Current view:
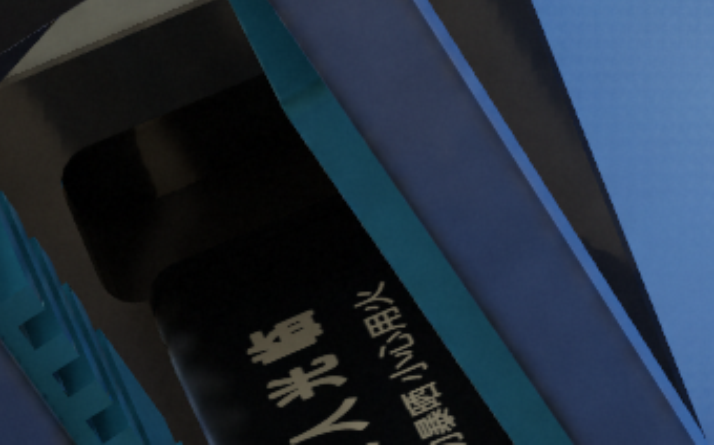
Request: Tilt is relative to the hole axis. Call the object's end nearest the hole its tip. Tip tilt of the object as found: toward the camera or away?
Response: As found, the tip is tilted 12° toward the camera.

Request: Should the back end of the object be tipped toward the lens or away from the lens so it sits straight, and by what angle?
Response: Toward the lens, 12°

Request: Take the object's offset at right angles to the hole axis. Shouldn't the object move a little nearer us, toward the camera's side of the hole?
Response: Yes

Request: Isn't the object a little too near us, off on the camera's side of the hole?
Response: No

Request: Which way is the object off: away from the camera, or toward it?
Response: away

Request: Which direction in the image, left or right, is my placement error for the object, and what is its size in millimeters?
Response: Right, 2 mm

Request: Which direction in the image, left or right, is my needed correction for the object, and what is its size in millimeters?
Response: Left, 2 mm

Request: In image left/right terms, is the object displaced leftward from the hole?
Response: No

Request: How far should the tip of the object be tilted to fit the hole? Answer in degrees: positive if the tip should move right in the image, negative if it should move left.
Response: +2°
